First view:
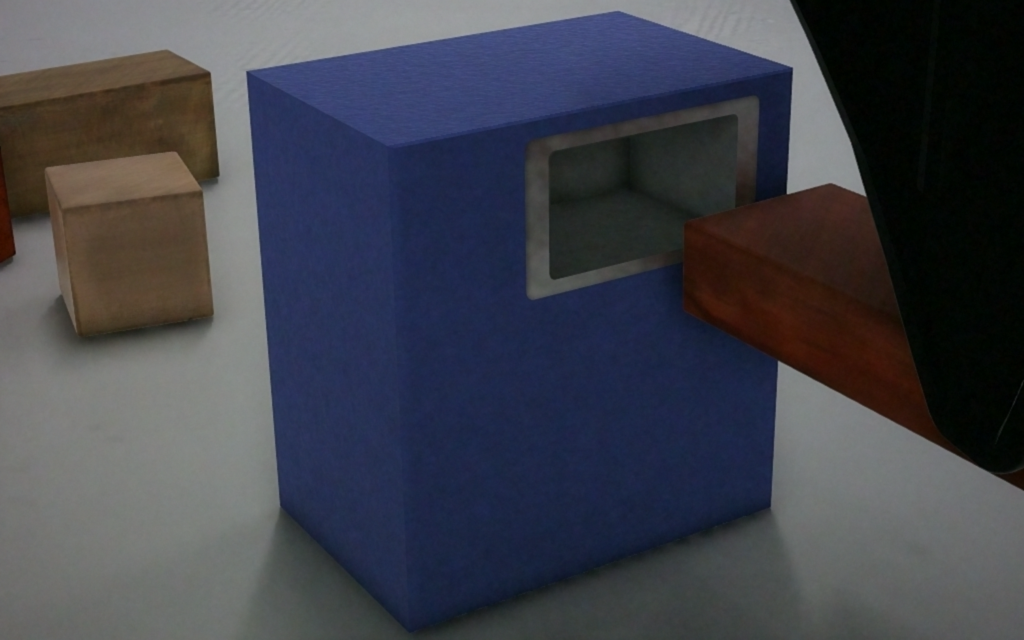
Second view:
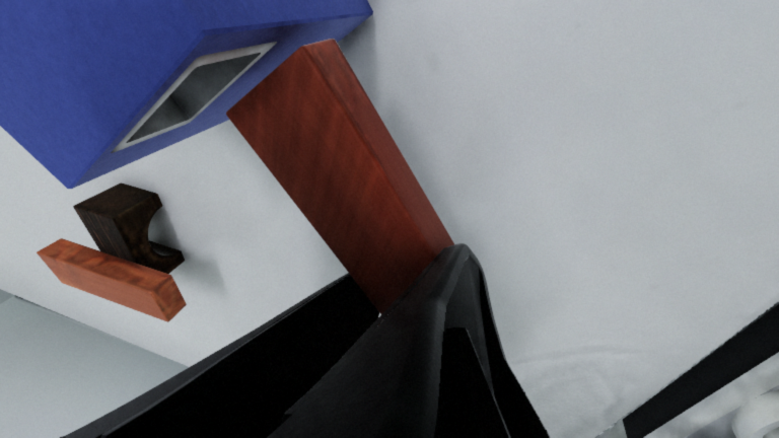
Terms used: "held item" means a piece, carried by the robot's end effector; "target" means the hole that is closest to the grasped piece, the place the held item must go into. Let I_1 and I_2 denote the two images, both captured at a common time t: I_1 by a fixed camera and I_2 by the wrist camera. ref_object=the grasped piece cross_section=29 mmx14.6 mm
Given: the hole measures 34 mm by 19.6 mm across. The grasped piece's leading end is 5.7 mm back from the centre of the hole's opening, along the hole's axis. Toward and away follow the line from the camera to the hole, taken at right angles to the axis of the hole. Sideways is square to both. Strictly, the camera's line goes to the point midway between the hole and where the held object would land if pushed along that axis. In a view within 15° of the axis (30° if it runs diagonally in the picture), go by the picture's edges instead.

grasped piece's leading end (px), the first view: (756, 245)
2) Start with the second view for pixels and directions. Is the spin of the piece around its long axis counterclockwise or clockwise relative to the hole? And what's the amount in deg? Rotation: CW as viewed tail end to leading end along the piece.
counterclockwise, 1 deg
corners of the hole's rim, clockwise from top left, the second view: (196, 66), (262, 51), (190, 119), (124, 144)
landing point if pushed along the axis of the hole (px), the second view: (261, 52)
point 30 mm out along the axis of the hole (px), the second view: (274, 202)
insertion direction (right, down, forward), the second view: [-0.51, -0.78, -0.36]
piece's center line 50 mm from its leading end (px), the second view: (386, 237)
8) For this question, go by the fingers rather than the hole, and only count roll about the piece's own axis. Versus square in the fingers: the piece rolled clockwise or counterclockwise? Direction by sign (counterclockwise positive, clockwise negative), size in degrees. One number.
1
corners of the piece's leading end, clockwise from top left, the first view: (680, 220), (831, 180), (827, 268), (680, 311)
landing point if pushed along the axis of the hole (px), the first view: (733, 234)
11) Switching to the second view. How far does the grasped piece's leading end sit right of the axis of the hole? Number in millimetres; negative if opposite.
19.0
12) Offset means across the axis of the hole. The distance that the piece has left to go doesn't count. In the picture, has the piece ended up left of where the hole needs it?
No
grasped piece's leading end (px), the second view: (277, 75)
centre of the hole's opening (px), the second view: (192, 98)
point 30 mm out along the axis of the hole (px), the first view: (776, 256)
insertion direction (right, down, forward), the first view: [-0.53, -0.33, 0.78]
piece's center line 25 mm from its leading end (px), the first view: (870, 297)
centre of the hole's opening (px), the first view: (645, 195)
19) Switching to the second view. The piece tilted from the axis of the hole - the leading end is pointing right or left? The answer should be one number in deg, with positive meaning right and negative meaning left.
0
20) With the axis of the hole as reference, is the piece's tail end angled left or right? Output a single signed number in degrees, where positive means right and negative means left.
0
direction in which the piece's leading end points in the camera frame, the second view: [-0.51, -0.78, -0.36]
